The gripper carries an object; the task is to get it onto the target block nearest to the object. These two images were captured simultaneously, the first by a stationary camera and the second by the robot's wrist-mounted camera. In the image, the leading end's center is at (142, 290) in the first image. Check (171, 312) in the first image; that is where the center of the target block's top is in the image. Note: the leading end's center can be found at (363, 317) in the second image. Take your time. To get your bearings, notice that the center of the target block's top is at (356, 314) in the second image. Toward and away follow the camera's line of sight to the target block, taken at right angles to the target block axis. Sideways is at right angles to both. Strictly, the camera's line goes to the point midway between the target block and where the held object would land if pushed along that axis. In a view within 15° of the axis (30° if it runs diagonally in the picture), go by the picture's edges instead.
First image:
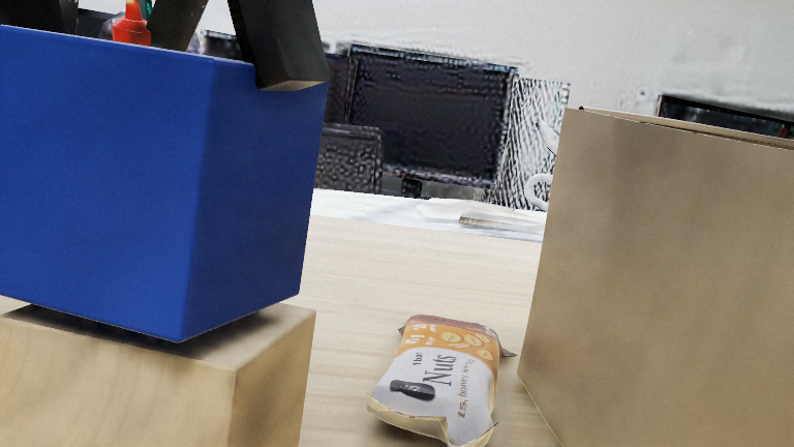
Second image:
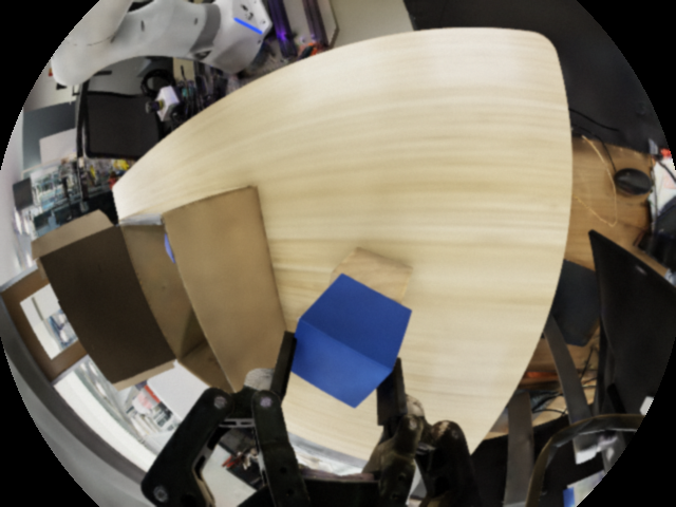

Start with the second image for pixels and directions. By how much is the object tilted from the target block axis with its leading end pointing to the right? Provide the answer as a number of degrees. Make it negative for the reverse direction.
0

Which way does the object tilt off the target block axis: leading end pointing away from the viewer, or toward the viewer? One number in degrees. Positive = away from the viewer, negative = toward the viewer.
0

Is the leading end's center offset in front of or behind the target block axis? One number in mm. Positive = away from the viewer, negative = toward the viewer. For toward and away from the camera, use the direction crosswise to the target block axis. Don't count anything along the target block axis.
-4.7

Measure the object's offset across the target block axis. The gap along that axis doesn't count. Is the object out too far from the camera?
No

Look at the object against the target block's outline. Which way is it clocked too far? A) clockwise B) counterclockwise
A

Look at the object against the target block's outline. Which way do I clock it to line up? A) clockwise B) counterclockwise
B
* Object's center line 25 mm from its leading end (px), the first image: (154, 175)
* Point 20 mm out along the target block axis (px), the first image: (181, 222)
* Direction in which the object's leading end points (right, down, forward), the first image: [-0.15, 0.98, 0.15]
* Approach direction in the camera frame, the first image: [-0.14, 0.98, 0.15]
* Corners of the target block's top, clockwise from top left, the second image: (330, 271), (402, 301), (379, 350), (320, 324)
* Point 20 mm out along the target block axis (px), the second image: (345, 332)
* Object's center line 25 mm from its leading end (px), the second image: (348, 341)
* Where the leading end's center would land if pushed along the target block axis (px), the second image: (365, 313)
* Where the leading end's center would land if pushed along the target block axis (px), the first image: (139, 311)
